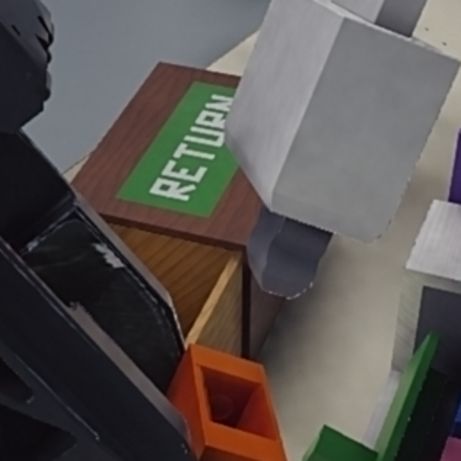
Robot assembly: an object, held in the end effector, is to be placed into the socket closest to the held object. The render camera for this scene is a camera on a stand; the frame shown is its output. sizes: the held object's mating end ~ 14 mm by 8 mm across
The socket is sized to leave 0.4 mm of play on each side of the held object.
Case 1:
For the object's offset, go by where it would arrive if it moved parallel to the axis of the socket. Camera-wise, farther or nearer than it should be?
Nearer
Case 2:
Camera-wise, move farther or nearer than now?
Farther
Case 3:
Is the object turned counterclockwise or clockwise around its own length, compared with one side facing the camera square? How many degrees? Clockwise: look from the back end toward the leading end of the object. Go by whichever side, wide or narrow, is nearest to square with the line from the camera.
Counterclockwise, 17.3°
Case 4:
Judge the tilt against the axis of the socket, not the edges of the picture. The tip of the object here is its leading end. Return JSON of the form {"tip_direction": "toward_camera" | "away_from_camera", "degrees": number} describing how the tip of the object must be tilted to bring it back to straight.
{"tip_direction": "away_from_camera", "degrees": 5.9}
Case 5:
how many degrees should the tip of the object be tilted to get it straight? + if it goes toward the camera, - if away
-5.9°
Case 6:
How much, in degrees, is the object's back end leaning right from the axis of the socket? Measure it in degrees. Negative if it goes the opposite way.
-2.9
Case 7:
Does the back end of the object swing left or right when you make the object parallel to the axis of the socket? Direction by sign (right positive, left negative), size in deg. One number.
+2.9
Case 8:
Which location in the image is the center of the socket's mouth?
(235, 402)
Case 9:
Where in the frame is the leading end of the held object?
(269, 282)
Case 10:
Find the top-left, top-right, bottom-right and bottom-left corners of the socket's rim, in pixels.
(202, 368), (257, 386), (271, 438), (212, 420)
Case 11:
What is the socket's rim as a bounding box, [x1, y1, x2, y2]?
[202, 368, 271, 438]
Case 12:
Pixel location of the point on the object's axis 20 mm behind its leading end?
(320, 161)
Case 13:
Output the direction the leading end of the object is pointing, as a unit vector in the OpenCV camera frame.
[-0.34, 0.88, 0.33]
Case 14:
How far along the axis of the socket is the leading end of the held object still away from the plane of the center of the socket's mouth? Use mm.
22 mm
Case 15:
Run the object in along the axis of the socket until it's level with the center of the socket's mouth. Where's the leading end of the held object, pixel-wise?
(214, 396)
